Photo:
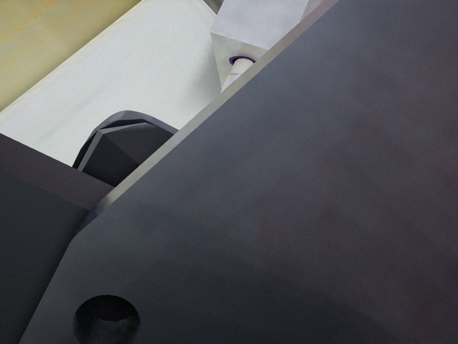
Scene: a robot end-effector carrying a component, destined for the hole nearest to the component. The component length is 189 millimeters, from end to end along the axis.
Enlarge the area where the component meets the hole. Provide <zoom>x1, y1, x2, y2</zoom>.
<zoom>190, 20, 290, 120</zoom>
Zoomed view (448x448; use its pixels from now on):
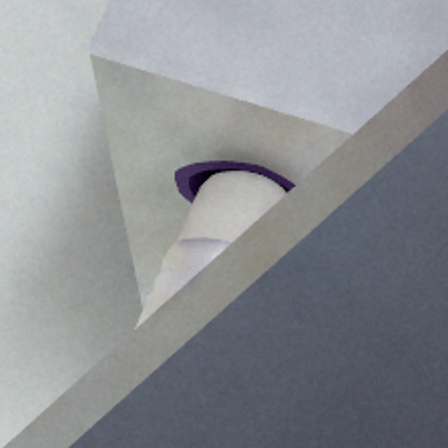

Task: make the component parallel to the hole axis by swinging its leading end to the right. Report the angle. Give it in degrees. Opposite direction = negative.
0

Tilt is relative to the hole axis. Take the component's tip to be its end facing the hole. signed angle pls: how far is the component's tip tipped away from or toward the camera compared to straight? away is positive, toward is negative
+2°

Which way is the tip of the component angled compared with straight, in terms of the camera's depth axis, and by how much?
Away from the camera, 2°

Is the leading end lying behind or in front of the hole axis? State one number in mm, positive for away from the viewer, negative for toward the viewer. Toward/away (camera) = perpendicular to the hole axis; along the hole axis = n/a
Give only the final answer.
-2.6

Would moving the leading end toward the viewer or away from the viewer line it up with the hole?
away

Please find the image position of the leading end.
(254, 194)

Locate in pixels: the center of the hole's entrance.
(250, 203)

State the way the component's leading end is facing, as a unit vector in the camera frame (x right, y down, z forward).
[0.37, -0.88, 0.29]

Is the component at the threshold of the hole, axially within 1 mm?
yes

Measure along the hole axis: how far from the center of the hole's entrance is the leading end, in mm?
0.6 mm

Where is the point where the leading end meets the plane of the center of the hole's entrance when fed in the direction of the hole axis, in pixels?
(257, 186)
